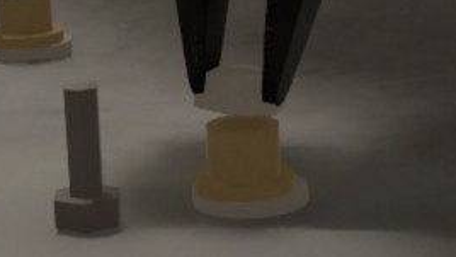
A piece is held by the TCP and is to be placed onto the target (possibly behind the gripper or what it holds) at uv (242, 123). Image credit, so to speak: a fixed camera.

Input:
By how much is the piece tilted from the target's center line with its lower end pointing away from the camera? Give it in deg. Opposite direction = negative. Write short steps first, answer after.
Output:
Lower end at x=239, y=107
10 mm back along its center line: x=245, y=34
If it were straight, that would be at x=237, y=35
The difference has a component of 1.6 px further from the camera
At about 1.65 px/mm, that's 1.6 / 1.65 = 1.0 mm
Its back end leans asin(1.0 / 10) = 6° that way, so its lower end points nearer to the camera
Final answer: -6
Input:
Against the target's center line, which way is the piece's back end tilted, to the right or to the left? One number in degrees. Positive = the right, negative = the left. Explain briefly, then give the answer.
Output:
Lower end at x=239, y=107
10 mm back along its center line: x=245, y=34
If it were straight, that would be at x=237, y=35
The difference has a component of 8.1 px to the right
At about 7.47 px/mm, that's 8.1 / 7.47 = 1.1 mm
Its back end leans asin(1.1 / 10) = 6° that way, so its lower end points to the left
Final answer: 6
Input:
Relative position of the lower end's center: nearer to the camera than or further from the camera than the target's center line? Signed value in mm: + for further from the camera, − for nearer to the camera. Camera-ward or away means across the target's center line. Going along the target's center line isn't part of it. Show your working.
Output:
Lower end at x=239, y=107, target at x=242, y=123
Gap along the axis ≈ 2.1 mm
Pushed straight on, it lands at x=240, y=123
Its miss has a component of 0.6 px further from the camera
Scale that way ≈ 1.93 px/mm
Offset = 0.6 / 1.93 = 0.3 mm
Final answer: 0.3
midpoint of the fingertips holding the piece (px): x=236, y=115
